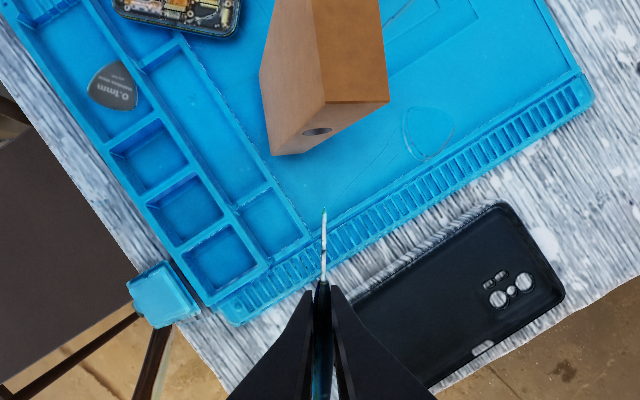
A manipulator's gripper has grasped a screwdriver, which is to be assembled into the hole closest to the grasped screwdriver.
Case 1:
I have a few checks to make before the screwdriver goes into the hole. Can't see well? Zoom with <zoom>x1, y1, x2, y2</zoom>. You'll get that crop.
<zoom>220, 100, 410, 290</zoom>
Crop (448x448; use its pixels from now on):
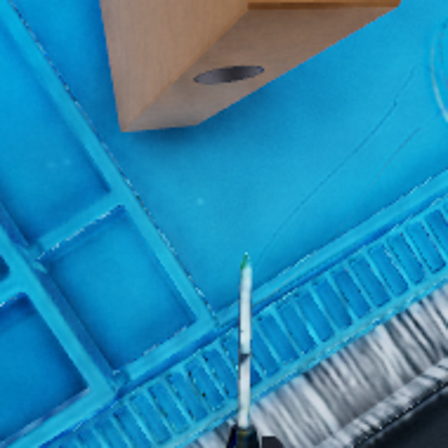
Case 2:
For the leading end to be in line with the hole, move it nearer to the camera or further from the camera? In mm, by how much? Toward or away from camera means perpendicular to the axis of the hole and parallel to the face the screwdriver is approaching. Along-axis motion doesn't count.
nearer, 4.1 mm
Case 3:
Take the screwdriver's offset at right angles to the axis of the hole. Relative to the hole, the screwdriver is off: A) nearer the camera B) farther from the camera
B
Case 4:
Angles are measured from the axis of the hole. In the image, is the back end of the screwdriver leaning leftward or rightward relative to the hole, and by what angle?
Leftward, 9°
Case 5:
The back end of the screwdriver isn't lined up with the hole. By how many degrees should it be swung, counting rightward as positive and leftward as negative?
+9°
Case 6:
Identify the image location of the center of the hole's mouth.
(229, 75)
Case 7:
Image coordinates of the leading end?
(246, 253)
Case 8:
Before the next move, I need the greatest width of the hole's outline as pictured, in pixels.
66 px
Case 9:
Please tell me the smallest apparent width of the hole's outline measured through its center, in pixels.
14 px
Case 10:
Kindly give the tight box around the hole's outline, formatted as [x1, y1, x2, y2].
[196, 66, 261, 83]
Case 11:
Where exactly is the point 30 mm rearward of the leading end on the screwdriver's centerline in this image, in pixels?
(243, 407)
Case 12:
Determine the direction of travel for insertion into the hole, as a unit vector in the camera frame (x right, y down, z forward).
[-0.14, -0.99, -0.07]
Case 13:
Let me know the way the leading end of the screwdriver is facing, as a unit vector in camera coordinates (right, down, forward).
[0.02, -1.00, 0.04]
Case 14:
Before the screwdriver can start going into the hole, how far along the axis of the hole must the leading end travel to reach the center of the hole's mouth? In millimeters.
33.7 mm
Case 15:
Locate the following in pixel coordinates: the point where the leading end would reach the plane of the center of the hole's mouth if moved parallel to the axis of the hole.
(221, 80)
